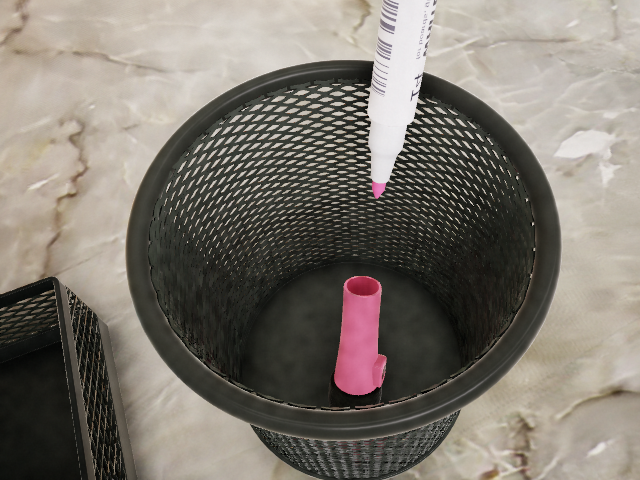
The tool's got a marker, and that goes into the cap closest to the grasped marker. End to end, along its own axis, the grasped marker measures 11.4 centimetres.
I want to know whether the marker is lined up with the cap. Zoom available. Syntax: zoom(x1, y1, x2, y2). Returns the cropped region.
zoom(230, 50, 510, 330)
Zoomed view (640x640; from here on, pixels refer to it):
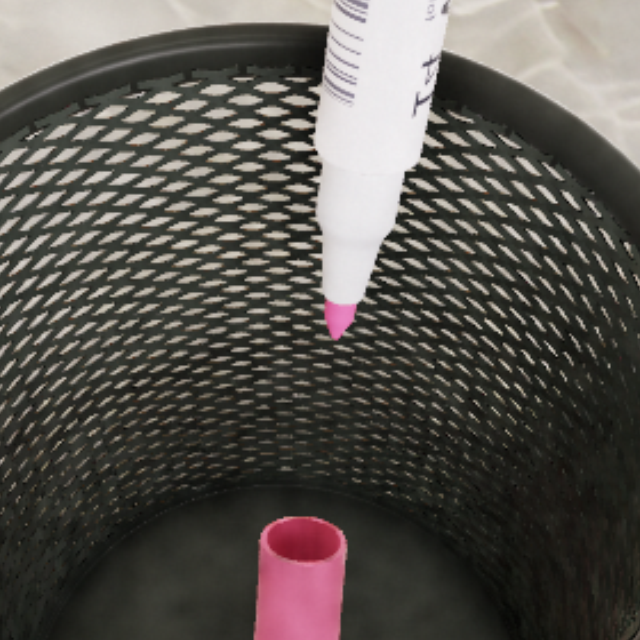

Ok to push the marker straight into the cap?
Not yet. Swing the marker's tail end 4.0 degrees left and 11.2 degrees away from the camera, pivoting on its leading end. Move the marker 2.0 mm left. Then push it straight in.

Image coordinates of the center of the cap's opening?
(303, 539)

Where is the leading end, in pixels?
(335, 337)

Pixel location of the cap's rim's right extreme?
(341, 542)

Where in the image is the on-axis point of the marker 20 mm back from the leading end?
(360, 184)

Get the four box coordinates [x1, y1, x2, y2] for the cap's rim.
[266, 518, 340, 562]

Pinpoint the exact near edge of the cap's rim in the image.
(301, 562)

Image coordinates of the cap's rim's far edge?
(305, 518)

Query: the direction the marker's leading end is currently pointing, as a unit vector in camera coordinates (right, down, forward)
[-0.06, 0.74, 0.67]

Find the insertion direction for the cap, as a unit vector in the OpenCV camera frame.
[-0.02, 0.86, 0.51]

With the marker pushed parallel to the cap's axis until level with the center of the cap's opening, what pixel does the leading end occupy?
(320, 534)

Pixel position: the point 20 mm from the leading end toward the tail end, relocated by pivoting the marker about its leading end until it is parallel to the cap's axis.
(348, 167)
